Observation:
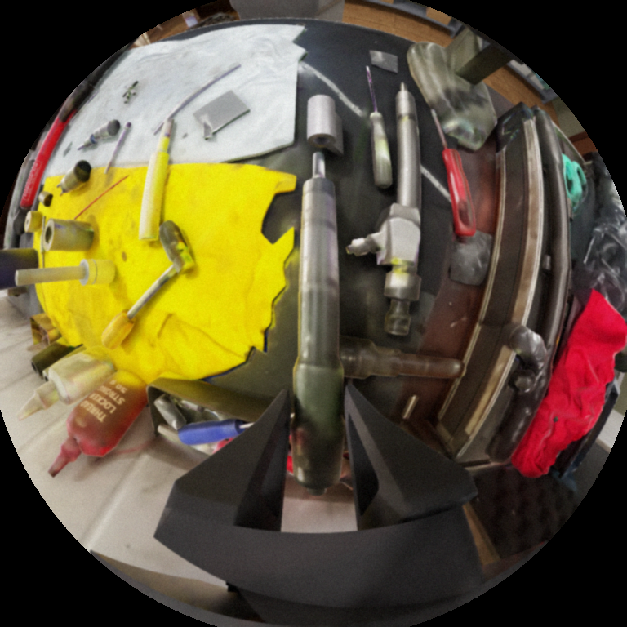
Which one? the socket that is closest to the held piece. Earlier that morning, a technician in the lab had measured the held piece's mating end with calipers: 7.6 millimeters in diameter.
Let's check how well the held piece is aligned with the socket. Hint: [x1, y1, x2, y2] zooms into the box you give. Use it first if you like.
[250, 110, 350, 210]
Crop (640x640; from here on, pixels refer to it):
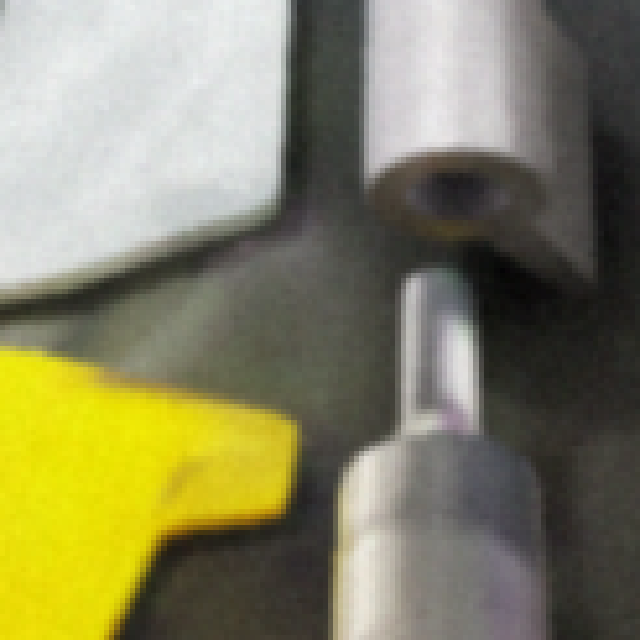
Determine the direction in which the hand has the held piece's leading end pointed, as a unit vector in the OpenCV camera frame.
[0.00, -1.00, 0.08]
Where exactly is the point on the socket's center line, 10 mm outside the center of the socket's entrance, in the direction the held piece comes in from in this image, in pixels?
[458, 273]
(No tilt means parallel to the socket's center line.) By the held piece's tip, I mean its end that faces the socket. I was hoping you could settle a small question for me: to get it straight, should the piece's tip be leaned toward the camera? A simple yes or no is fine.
Yes
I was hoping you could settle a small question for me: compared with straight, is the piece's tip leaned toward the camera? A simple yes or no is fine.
No
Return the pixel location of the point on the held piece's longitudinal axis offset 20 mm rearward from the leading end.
[440, 425]
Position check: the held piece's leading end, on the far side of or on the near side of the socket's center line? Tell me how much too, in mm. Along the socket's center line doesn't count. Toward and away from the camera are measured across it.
3.0 mm to the far side
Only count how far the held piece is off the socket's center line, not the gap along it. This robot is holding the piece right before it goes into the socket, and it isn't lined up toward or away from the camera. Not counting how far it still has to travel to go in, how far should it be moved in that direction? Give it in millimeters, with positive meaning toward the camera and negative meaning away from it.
+3.0 mm
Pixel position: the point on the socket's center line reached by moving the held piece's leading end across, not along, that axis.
[458, 273]
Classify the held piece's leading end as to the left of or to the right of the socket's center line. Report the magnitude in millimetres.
2.1 mm left
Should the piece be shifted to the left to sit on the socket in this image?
No
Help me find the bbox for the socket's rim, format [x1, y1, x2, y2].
[407, 171, 509, 221]
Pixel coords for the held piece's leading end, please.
[438, 287]
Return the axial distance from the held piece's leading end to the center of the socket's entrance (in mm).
10.1
